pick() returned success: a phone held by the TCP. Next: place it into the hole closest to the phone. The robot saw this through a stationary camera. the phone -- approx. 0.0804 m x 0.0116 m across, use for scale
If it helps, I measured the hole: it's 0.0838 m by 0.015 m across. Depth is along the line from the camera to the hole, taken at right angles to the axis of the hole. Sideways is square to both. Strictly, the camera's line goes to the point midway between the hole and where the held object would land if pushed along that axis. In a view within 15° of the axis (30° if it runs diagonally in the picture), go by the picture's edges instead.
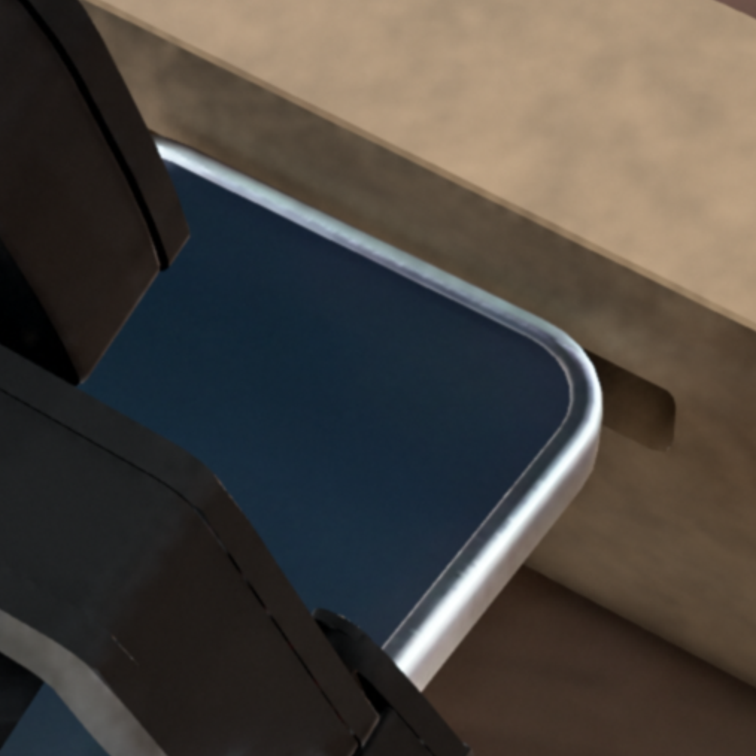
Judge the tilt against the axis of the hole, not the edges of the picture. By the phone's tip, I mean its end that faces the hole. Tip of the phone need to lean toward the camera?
Yes
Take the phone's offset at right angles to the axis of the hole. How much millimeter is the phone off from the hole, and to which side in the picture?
4 mm to the left
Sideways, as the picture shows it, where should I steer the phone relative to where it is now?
Further right
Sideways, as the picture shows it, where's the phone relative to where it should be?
Too far left
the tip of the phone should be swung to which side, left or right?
left
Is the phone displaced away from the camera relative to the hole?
No
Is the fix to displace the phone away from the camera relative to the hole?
Yes
